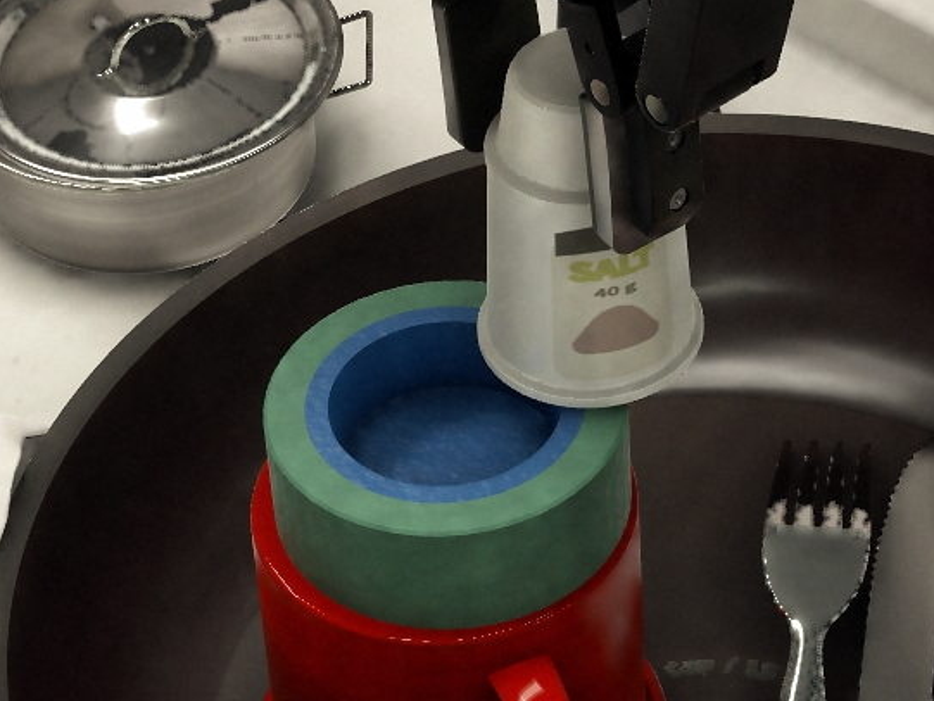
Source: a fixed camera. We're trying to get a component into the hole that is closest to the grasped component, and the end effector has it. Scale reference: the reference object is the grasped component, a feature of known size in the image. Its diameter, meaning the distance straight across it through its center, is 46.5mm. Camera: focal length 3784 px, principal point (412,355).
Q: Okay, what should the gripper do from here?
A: Shift the component 30.6 mm to the left and 17.2 mm toward the viewer. Then push it straight in.
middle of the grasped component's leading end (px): (590,330)
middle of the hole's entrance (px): (445,402)
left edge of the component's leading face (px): (477,337)
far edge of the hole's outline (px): (441,321)
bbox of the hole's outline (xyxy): [328, 321, 562, 486]
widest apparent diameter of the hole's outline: 235 px
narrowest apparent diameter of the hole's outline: 163 px
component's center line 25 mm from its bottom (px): (586,240)
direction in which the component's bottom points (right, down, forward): [0.07, 0.73, 0.68]
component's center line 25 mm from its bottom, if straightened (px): (586,240)
